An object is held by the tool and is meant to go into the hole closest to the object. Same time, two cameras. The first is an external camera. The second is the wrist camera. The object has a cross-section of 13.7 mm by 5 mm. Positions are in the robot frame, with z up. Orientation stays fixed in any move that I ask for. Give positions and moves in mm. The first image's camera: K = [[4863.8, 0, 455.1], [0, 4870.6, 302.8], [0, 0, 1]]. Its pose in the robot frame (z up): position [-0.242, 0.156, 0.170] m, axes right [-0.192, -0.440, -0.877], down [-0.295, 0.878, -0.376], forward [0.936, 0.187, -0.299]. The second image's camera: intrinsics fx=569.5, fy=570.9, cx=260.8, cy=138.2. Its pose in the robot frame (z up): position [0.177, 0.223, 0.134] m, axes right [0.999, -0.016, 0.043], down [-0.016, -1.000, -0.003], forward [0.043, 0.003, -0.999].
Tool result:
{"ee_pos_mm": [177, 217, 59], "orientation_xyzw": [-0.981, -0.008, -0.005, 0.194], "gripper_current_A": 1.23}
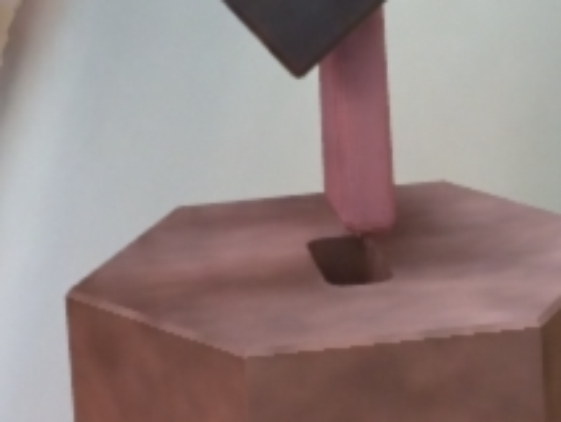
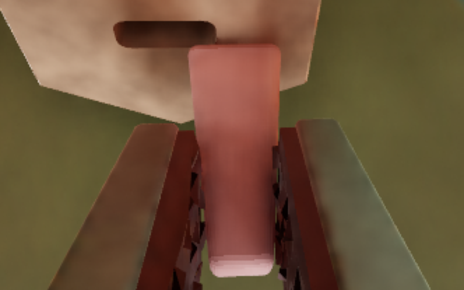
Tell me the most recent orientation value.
[-0.981, -0.008, -0.005, 0.194]
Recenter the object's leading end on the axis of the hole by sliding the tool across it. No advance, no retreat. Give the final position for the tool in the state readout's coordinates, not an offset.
[167, 218, 61]
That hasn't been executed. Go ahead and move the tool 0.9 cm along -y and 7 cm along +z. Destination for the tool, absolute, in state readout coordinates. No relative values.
[177, 208, 129]
